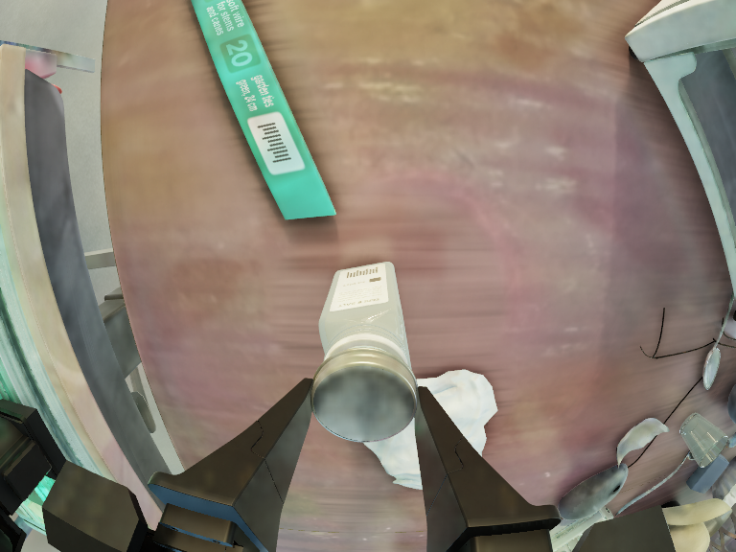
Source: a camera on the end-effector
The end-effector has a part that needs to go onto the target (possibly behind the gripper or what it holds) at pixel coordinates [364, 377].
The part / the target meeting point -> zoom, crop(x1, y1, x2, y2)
crop(300, 310, 450, 460)
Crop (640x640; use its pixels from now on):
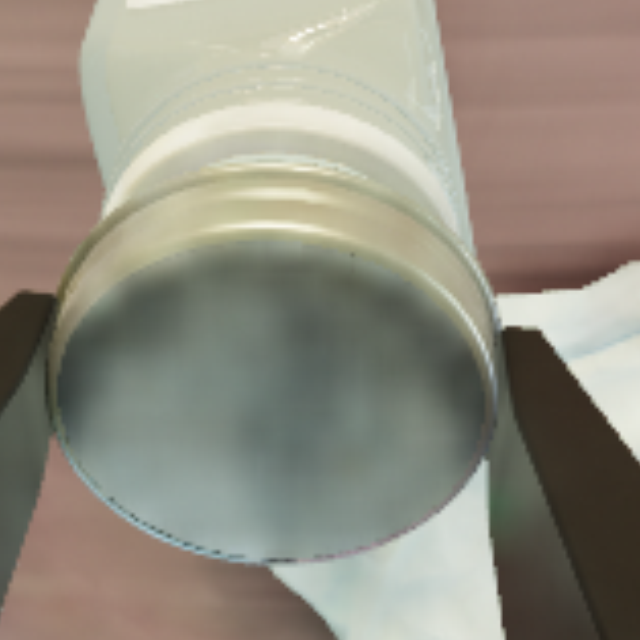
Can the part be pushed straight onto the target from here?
Yes. It's lined up and straight, so slide it straight on.
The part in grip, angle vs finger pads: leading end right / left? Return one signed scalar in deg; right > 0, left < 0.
-1
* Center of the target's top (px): [276, 289]
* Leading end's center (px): [275, 346]
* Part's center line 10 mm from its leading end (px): [270, 410]
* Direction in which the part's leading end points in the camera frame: [0.04, -0.33, 0.94]
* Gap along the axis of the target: 10.0 mm
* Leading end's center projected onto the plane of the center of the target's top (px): [277, 290]
